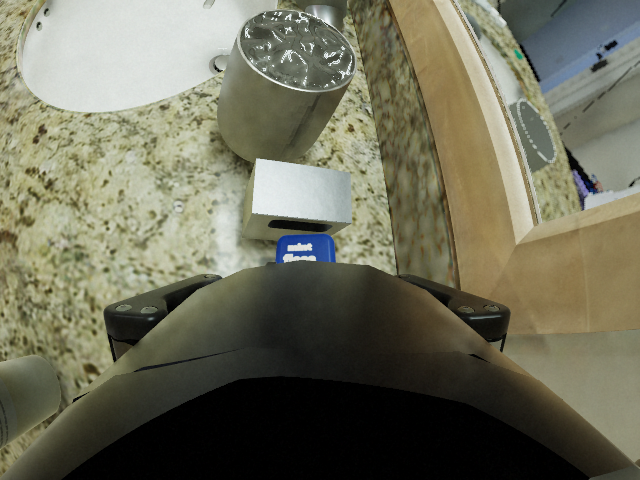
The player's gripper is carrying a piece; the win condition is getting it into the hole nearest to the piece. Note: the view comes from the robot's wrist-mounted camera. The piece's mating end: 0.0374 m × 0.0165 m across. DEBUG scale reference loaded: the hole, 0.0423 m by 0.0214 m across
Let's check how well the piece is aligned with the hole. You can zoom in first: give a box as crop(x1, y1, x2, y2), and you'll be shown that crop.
crop(230, 170, 380, 320)
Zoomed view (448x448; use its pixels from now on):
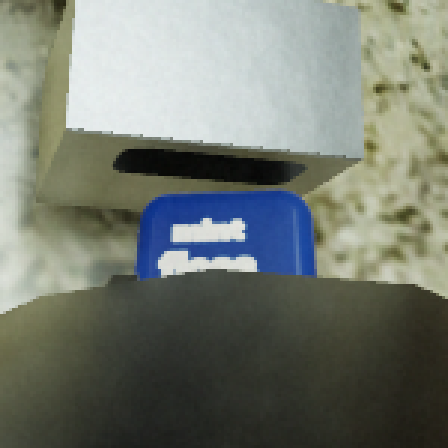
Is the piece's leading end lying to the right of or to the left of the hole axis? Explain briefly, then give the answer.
Leading end at (227, 202), hole at (209, 168)
Gap along the axis ≈ 9.3 mm
Pushed straight in, it lands at (228, 160)
Its miss has a component of 19.1 px right
Scale that way ≈ 4.54 px/mm
Offset = 19.1 / 4.54 = 4.2 mm
Answer: right
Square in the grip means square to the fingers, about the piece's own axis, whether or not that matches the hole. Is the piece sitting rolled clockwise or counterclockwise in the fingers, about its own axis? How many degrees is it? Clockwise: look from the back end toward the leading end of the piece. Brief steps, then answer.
Across its leading end, its midline runs from (156, 204) to (300, 199)
Square in the fingers, that would run from (155, 200) to (299, 203)
So it's rolled about 7° counterclockwise
Answer: counterclockwise, 7 deg
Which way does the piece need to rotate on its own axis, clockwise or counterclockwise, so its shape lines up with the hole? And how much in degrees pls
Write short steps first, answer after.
Across its leading end, its midline runs from (156, 204) to (300, 199)
Matched to the hole, that would run from (157, 190) to (295, 212)
So it's rolled about 23° counterclockwise
Answer: clockwise, 23 deg
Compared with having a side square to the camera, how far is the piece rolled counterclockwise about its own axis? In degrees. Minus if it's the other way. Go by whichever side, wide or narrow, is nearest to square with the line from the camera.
6
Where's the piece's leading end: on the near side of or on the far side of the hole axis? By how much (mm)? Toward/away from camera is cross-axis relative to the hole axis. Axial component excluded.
Unclear from this view: probably between 15.0 mm to the near side and 4.0 mm to the near side. A closer look or another angle would help.
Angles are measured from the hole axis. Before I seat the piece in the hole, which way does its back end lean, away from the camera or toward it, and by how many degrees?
Toward the camera, by 14 degrees.
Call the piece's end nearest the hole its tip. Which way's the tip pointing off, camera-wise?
Away from the camera.
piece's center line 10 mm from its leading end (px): (226, 244)
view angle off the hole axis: 75 deg
